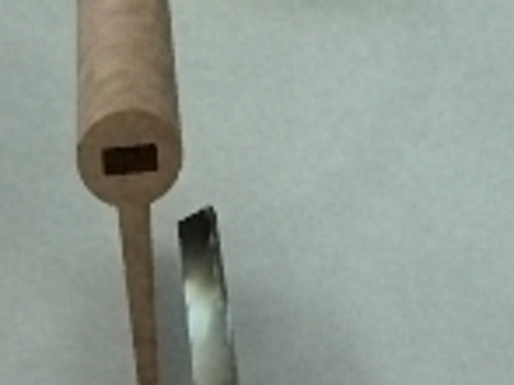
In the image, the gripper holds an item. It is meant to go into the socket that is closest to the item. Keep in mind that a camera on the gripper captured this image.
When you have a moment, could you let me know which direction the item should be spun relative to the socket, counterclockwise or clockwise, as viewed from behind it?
Clockwise

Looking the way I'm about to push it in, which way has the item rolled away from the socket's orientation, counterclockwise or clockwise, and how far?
Counterclockwise, 26.1°.

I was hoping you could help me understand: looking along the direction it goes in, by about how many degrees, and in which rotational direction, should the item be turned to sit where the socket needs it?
26.1° clockwise

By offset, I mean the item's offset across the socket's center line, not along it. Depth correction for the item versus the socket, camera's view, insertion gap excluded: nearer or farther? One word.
nearer

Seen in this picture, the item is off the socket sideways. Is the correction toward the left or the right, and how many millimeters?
Toward the left, 10 mm
